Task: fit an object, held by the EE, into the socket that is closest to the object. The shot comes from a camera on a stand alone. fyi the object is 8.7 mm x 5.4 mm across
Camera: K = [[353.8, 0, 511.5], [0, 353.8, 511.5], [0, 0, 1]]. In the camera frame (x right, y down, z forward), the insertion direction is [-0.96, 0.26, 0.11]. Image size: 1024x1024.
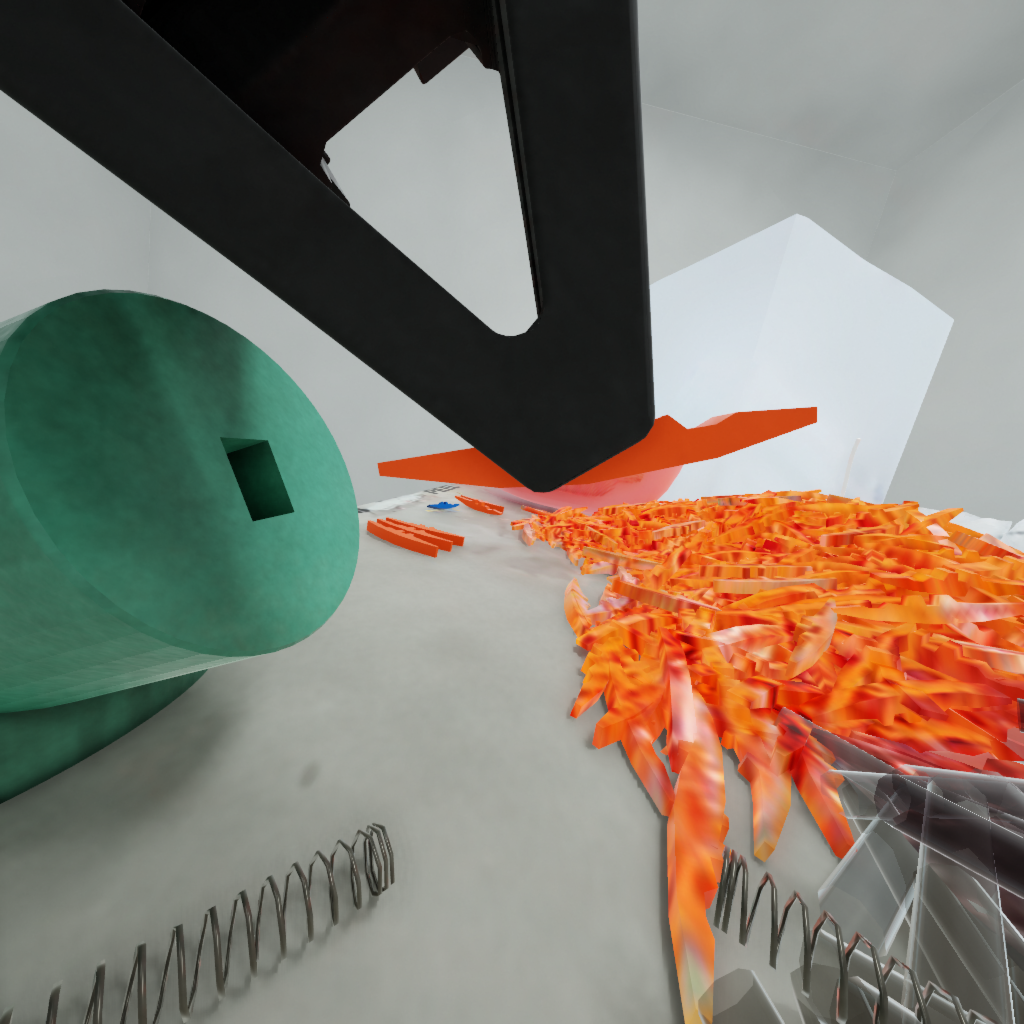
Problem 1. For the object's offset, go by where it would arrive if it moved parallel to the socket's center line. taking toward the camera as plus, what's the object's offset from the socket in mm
+5.8 mm
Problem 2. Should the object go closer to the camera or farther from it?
Farther
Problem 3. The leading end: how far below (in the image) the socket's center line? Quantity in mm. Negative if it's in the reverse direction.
3.8
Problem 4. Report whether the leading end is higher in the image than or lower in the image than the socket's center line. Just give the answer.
lower
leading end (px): [388, 469]
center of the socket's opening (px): [260, 478]
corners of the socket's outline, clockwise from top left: [219, 437], [267, 440], [294, 512], [252, 521]
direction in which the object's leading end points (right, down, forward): [-0.99, 0.12, 0.10]
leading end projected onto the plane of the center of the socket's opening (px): [242, 513]
